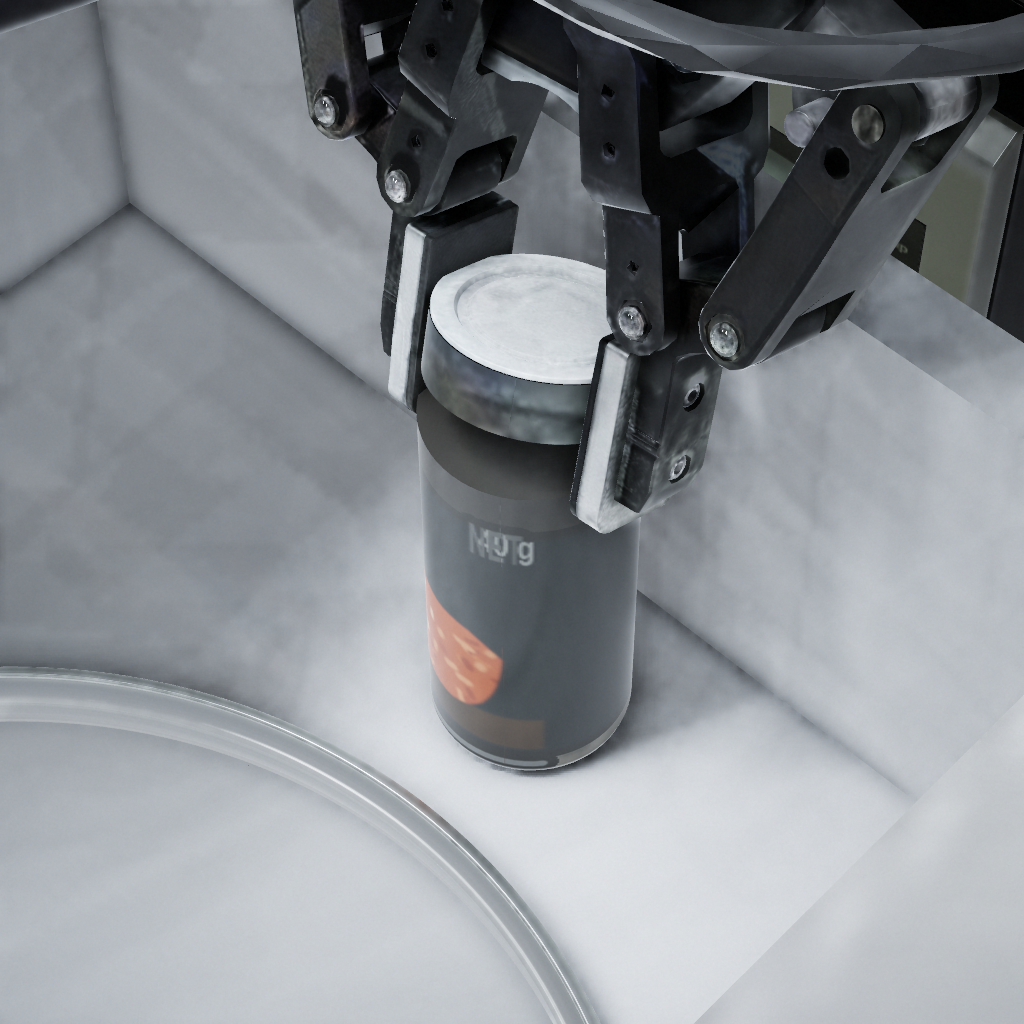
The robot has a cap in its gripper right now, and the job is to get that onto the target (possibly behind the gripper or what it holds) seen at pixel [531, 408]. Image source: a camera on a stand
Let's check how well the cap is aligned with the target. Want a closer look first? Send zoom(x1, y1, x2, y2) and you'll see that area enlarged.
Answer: zoom(240, 190, 740, 690)
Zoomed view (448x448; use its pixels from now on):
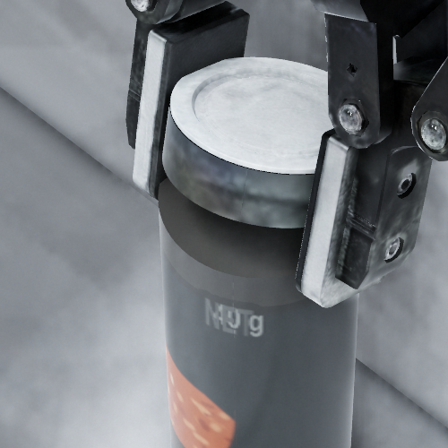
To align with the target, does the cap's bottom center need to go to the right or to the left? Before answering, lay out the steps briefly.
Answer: Bottom at (266, 168), target at (261, 195)
Gap along the axis ≈ 8.7 mm
Pushed straight on, it lands at (266, 196)
Its miss has a component of 5.3 px to the right
Scale that way ≈ 5.14 px/mm
Offset = 5.3 / 5.14 = 1.0 mm
Answer: left
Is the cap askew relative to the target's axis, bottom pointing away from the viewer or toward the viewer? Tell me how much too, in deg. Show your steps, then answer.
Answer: Bottom at (266, 168)
10 mm back along its center line: (273, 124)
If it were straight, that would be at (266, 135)
The difference has a component of 12.6 px away from the viewer
At about 4.05 px/mm, that's 12.6 / 4.05 = 3.1 mm
Its top leans asin(3.1 / 10) = 18° that way, so its bottom points toward the viewer
Answer: toward, 18°
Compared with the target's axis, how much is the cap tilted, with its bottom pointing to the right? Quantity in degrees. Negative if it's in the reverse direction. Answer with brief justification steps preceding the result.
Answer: Bottom at (266, 168)
10 mm back along its center line: (273, 124)
If it were straight, that would be at (266, 135)
The difference has a component of 7.1 px to the right
At about 5.29 px/mm, that's 7.1 / 5.29 = 1.3 mm
Its top leans asin(1.3 / 10) = 7° that way, so its bottom points to the left
Answer: -7
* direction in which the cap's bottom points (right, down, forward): [-0.13, 0.81, 0.57]
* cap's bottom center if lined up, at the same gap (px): (261, 167)
